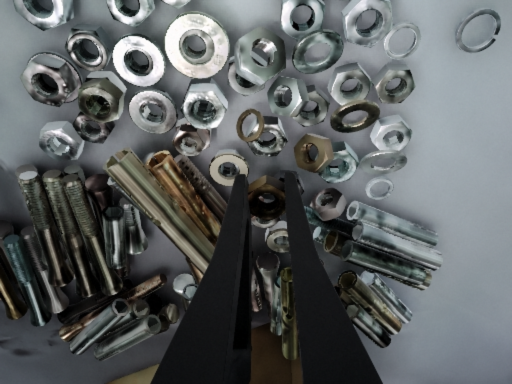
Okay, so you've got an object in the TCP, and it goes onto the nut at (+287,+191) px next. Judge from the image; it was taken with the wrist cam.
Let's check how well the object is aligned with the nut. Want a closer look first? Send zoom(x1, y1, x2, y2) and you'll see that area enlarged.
zoom(230, 120, 360, 250)
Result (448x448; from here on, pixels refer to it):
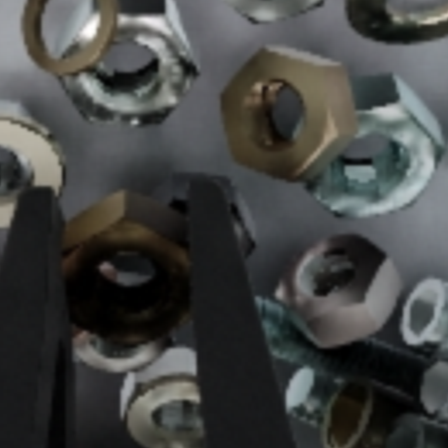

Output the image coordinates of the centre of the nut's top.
[197, 245]

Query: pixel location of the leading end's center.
[129, 252]

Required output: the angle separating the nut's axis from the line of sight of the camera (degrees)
40

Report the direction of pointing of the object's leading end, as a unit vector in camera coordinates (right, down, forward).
[0.03, -0.52, 0.85]

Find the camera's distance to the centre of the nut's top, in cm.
15.3 cm

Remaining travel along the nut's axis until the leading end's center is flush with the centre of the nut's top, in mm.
8.7 mm

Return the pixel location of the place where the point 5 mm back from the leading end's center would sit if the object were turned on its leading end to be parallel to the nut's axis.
[129, 282]

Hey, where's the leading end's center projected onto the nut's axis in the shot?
[200, 293]

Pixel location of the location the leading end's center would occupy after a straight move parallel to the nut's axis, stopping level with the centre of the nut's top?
[129, 204]

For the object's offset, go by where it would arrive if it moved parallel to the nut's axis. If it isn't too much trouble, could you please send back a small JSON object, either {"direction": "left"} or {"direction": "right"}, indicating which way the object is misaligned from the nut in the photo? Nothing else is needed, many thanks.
{"direction": "left"}

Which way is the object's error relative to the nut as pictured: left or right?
Left

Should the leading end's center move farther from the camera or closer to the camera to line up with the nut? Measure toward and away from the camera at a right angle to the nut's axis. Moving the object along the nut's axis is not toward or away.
Farther

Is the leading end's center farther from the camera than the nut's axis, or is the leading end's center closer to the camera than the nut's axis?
Closer

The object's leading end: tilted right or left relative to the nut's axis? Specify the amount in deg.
0 degrees

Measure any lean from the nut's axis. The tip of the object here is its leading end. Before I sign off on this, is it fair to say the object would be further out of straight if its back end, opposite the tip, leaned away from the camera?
No

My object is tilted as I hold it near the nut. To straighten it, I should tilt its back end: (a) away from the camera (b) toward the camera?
a
